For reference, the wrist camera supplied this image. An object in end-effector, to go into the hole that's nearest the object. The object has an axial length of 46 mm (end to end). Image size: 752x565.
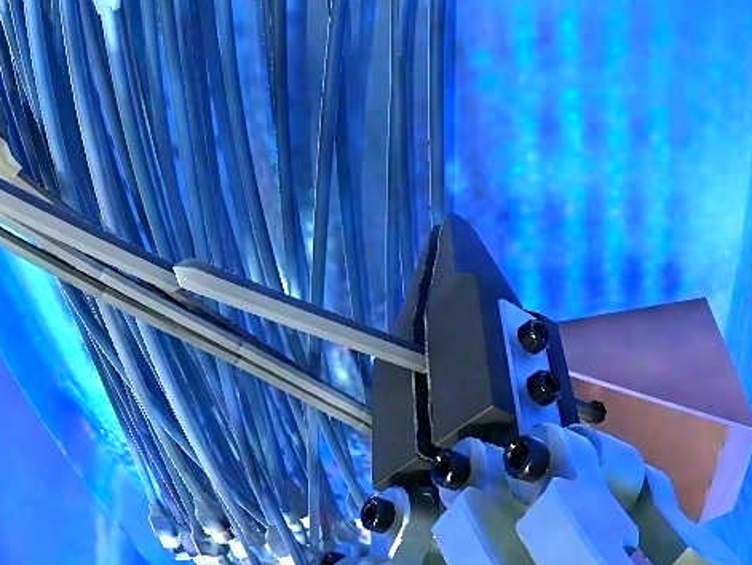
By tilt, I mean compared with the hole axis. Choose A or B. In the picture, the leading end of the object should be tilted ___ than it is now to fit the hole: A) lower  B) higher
B
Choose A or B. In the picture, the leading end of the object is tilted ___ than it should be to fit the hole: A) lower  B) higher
A
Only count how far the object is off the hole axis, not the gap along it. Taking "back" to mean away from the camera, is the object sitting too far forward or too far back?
too far back
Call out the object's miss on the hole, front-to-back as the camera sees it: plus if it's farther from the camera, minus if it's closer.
+2.0 mm
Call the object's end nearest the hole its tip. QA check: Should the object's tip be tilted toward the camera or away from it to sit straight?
The tip should be tilted 11° away from the camera.
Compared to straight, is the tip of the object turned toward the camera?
Yes
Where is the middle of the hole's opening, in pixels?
(594, 412)
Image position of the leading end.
(585, 411)
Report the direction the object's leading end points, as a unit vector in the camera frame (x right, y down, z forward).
[0.66, 0.30, 0.69]
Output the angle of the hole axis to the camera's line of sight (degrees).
26
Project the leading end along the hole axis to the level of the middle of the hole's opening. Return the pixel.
(586, 411)
